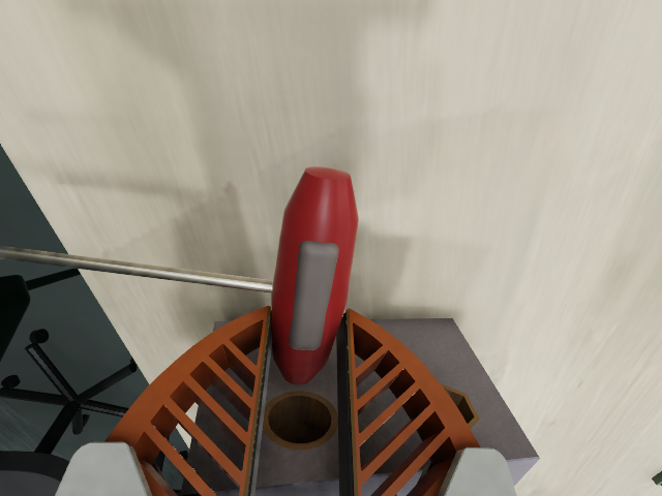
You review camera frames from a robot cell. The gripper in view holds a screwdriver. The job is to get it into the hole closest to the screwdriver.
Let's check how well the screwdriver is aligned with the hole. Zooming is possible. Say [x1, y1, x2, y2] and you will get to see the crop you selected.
[130, 206, 420, 496]
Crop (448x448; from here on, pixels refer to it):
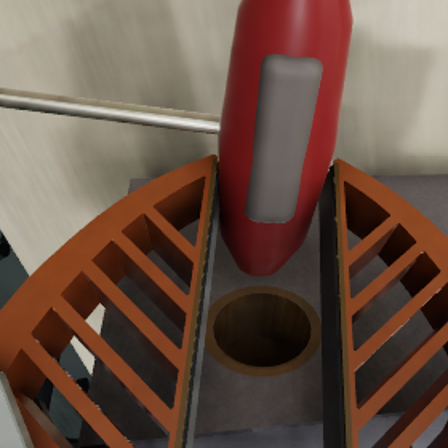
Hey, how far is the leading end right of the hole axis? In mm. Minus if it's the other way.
-3.1
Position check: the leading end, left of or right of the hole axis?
left
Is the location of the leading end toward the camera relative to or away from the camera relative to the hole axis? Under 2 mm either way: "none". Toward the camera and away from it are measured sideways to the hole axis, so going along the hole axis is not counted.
away
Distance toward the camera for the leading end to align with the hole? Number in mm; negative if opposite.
9.8
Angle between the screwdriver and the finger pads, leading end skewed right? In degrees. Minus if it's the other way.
-2
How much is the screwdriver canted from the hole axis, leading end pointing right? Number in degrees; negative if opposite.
-1
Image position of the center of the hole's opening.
[262, 327]
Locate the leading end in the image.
[258, 263]
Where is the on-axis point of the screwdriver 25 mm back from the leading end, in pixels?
[269, 195]
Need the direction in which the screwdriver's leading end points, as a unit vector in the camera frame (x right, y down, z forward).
[-0.15, 0.83, 0.53]
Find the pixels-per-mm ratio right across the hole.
4.0
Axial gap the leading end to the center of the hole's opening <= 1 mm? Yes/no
no
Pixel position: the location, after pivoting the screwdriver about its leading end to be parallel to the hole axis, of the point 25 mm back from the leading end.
[267, 194]
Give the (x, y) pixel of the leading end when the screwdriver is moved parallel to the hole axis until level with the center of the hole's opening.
[255, 291]
